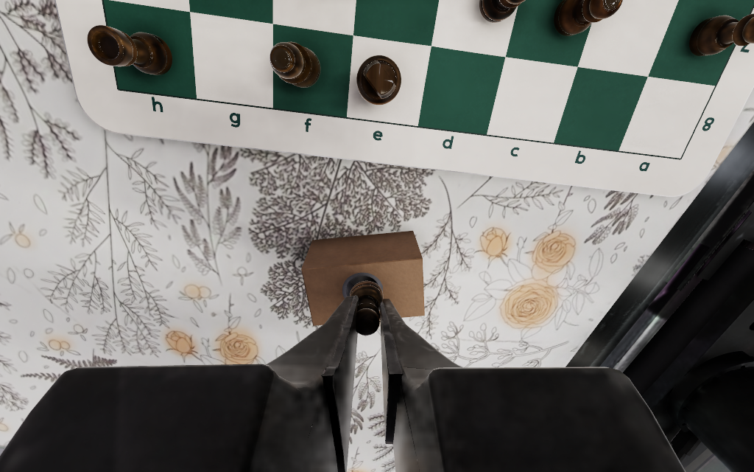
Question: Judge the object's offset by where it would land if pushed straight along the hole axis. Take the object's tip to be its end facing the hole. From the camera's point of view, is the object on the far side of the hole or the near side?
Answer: The near side

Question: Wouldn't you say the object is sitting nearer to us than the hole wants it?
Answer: Yes

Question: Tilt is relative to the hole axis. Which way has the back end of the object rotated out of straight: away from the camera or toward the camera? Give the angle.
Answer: Toward the camera, 7.1°

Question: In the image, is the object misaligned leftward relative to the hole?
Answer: No

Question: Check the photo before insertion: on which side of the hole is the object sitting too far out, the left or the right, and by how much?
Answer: The right, 2.0 mm

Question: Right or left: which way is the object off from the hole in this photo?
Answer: It's off to the right.
